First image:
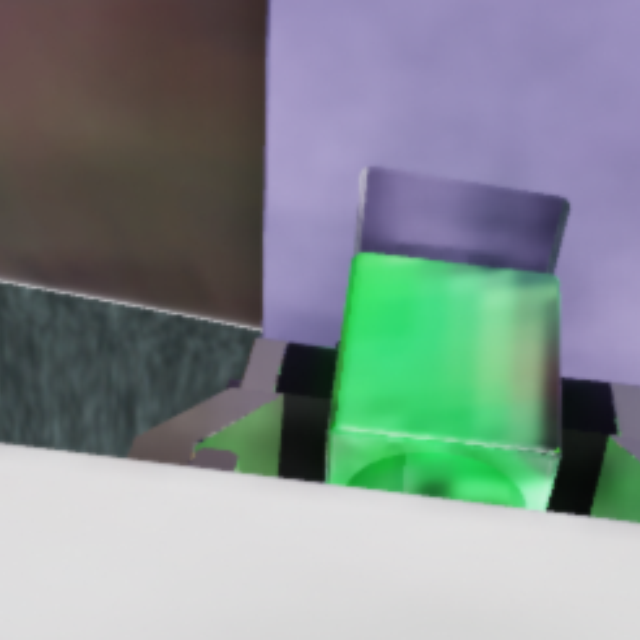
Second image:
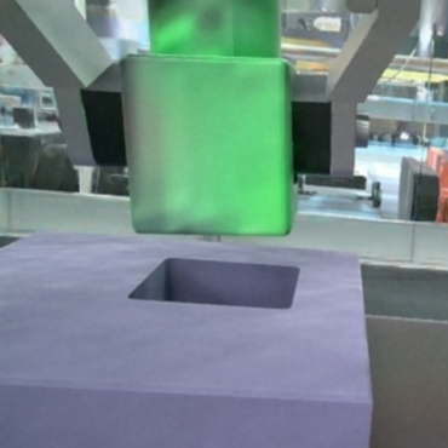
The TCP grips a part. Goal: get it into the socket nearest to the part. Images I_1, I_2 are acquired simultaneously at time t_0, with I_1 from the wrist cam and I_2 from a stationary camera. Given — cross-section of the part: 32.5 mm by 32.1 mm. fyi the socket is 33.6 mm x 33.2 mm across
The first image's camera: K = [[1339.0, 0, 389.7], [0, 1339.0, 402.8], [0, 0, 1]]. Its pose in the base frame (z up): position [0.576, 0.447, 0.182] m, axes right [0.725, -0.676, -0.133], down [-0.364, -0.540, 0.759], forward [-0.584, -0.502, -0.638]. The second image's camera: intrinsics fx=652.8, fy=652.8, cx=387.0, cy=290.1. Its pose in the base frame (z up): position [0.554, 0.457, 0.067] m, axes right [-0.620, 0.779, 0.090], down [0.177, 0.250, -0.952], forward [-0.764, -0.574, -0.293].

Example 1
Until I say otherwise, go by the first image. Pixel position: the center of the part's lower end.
(446, 329)

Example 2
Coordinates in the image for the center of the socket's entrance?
(454, 258)

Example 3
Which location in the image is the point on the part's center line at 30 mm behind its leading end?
(436, 481)

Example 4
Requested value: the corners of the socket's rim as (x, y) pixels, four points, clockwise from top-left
(361, 164), (573, 197), (536, 341), (348, 312)

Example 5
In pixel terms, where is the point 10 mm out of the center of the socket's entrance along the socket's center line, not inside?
(447, 301)

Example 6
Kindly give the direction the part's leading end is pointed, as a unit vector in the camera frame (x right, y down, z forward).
[0.08, -0.78, 0.62]

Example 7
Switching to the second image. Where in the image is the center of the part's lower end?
(223, 222)

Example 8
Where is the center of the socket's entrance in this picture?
(222, 281)

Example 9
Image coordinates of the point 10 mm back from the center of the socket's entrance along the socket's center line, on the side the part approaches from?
(223, 238)

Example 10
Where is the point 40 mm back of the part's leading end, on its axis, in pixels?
(216, 33)

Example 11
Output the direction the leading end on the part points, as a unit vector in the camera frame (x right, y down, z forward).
[-0.03, 0.96, 0.28]

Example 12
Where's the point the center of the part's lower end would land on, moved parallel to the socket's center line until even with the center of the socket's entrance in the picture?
(223, 276)

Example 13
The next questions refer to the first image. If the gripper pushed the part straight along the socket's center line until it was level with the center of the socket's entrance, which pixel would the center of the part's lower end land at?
(454, 273)

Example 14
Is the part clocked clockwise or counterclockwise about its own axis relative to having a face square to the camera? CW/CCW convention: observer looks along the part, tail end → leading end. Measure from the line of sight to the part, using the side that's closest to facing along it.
Clockwise

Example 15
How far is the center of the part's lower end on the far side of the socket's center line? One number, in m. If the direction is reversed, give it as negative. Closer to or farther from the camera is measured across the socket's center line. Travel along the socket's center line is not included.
0.0034

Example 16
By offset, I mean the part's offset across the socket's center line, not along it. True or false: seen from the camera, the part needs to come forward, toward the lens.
True

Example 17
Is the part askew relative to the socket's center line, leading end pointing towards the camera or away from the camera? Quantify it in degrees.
Towards, 1°

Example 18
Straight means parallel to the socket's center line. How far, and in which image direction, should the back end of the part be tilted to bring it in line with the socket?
3° to the left

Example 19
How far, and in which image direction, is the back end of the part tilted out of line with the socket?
3° to the right

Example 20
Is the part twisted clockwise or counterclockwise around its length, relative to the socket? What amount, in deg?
Counterclockwise, 1°
